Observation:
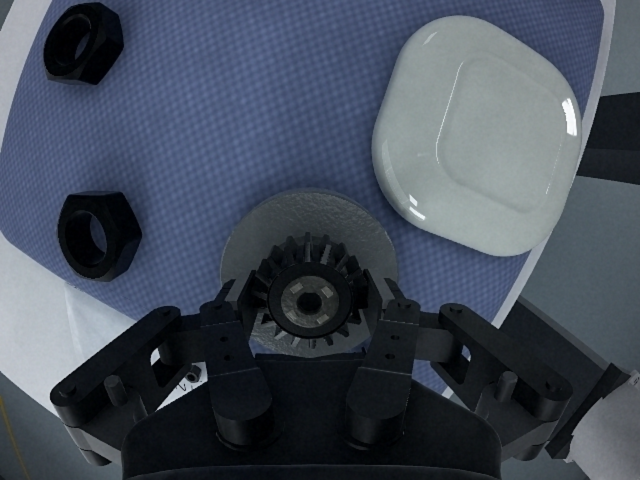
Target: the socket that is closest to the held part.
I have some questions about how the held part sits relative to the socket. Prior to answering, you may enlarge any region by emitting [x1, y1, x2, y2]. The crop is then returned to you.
[230, 170, 430, 370]
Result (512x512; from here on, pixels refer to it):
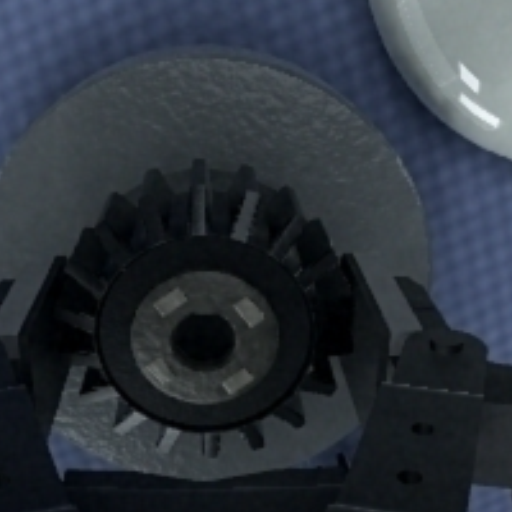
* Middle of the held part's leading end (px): (204,290)
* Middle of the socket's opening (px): (202,290)
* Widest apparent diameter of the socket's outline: 247 px
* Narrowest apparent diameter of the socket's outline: 230 px
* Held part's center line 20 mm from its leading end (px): (204,335)
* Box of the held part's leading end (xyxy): [72, 157, 338, 407]
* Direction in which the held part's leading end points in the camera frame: [-0.03, -0.25, 0.97]
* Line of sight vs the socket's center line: 22°
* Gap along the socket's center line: 1.81 cm
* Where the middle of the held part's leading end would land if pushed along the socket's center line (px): (205,258)
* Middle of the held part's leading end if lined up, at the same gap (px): (201,324)
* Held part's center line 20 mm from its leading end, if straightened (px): (204,334)
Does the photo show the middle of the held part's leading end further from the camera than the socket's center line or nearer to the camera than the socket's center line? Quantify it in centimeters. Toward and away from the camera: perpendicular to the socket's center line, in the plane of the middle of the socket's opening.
Nearer, 0.73 cm
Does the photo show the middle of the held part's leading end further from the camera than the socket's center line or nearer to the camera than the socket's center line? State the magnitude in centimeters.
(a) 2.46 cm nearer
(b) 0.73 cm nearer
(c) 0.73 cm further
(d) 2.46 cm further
b
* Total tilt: 1°
